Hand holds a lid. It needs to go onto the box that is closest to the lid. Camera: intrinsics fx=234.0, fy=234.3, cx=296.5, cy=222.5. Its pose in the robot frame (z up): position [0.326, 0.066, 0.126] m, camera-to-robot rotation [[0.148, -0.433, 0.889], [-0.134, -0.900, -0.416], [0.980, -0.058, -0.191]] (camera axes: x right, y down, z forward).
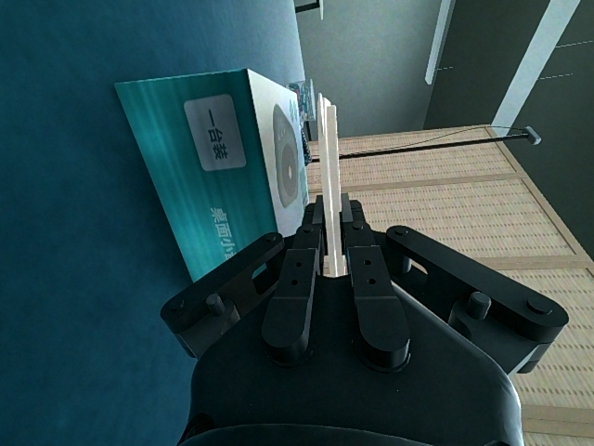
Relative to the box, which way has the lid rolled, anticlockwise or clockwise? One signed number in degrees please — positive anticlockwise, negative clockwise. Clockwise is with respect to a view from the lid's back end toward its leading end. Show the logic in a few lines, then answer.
Across its leading end, its midline runs from (323, 100) to (334, 242)
Matched to the box, that would run from (323, 100) to (334, 242)
So it's rolled about 0°
=> 0
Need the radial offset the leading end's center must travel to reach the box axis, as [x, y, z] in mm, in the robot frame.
[14.2, -0.3, 0.0]
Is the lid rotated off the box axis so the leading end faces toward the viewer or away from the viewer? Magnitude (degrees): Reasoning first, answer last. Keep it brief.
If it were straight, the lid would be seen about 88° from end-on
It's seen about 88° from end-on
Its back end leans 88 - 88 = 0°
=> 0 degrees
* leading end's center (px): (329, 180)
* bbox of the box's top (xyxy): [247, 67, 311, 308]
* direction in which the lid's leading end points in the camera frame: [-0.98, 0.06, 0.19]
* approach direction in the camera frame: [-0.98, 0.06, 0.19]
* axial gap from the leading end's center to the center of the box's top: 34.7 mm
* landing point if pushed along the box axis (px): (292, 184)
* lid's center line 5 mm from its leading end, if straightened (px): (335, 180)
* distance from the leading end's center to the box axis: 14.2 mm
